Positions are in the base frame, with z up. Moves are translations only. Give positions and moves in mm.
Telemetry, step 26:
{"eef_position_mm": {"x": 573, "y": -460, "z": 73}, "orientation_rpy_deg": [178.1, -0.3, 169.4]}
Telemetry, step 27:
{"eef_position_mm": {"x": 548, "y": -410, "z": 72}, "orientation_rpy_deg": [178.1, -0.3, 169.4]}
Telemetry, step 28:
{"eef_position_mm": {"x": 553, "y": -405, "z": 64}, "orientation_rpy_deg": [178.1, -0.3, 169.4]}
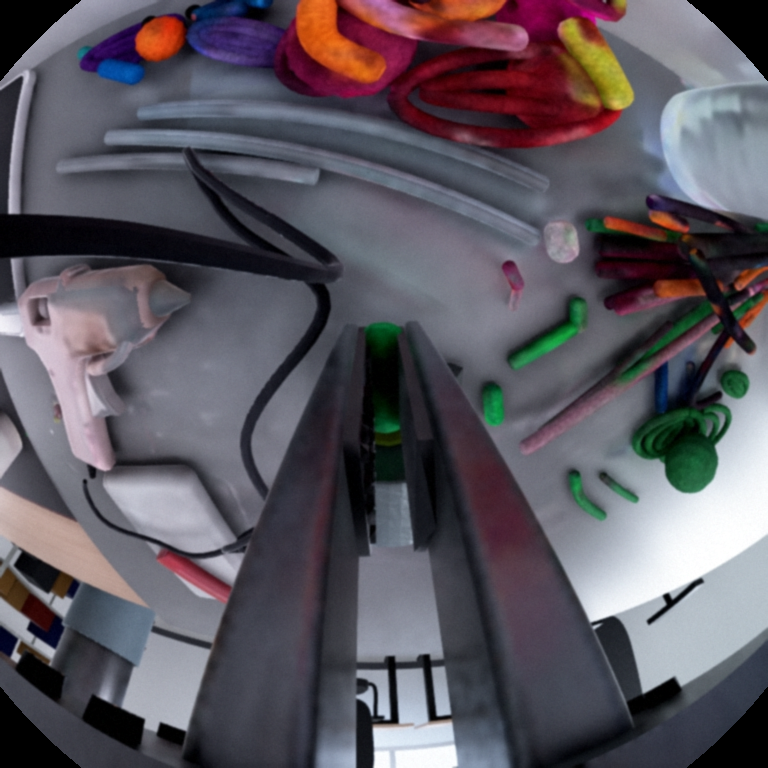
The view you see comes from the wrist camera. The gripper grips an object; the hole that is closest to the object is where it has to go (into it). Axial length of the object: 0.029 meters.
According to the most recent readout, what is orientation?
[178.1, -0.3, 169.4]
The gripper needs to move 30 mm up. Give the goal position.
{"x": 553, "y": -405, "z": 94}
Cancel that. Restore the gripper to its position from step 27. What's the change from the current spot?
{"x": -5, "y": -5, "z": 8}
